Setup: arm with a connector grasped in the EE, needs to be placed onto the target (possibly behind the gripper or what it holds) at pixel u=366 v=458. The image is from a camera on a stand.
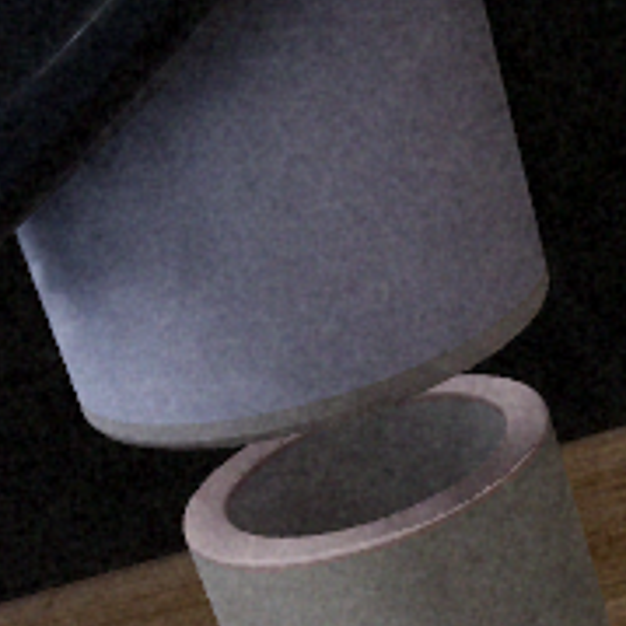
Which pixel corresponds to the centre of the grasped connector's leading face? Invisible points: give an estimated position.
(323, 339)
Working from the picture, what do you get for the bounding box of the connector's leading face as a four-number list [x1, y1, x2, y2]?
[86, 249, 551, 455]
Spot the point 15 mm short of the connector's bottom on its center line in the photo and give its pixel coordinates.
(263, 142)
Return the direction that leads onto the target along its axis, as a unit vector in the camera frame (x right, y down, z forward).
[0.24, 0.92, 0.32]
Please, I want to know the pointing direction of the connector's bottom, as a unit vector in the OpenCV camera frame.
[0.20, 0.92, 0.33]
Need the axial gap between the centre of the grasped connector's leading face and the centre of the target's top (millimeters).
8.4
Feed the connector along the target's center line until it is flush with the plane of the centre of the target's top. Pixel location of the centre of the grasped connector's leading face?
(358, 442)
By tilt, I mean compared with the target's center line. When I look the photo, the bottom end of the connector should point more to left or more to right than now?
right
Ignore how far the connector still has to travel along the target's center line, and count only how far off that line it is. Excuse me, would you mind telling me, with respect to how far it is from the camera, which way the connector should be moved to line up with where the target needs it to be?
Nearer the camera
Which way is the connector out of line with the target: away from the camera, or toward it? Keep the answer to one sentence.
It is out of line away from the camera.
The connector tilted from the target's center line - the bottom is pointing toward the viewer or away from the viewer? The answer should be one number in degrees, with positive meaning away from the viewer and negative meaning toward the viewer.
1.4
